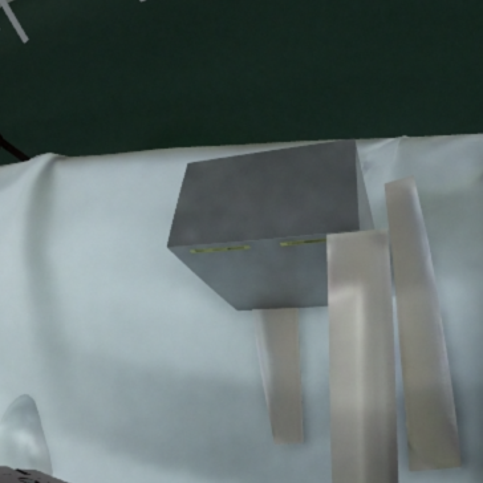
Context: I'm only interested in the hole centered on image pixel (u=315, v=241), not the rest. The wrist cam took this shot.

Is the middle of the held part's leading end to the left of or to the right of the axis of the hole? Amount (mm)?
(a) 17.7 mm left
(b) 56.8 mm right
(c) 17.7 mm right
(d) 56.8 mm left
c
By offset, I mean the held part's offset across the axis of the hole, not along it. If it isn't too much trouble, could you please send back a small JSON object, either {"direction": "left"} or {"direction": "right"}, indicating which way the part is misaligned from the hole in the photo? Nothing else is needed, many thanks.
{"direction": "right"}
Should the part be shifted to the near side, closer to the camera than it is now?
No
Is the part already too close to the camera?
Yes
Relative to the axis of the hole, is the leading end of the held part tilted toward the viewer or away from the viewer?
toward
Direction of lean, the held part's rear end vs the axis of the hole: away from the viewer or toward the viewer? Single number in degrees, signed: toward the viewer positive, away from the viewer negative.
-6
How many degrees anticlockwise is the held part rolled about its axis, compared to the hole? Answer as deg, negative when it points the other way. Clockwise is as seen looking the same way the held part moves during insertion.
-5
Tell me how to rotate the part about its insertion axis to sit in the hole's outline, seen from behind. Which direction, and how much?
Counterclockwise, 5 degrees
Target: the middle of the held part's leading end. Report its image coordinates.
[357, 230]
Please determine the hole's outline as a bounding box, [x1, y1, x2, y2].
[286, 236, 344, 244]
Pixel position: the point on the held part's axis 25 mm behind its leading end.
[360, 290]
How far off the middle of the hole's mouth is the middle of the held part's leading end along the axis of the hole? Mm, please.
2.9 mm
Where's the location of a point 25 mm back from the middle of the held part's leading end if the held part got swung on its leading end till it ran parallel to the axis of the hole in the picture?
[360, 287]
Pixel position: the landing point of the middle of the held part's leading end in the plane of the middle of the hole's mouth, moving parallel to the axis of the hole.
[356, 224]
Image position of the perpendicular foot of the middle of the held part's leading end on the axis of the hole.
[314, 247]
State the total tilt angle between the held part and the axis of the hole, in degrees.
6°
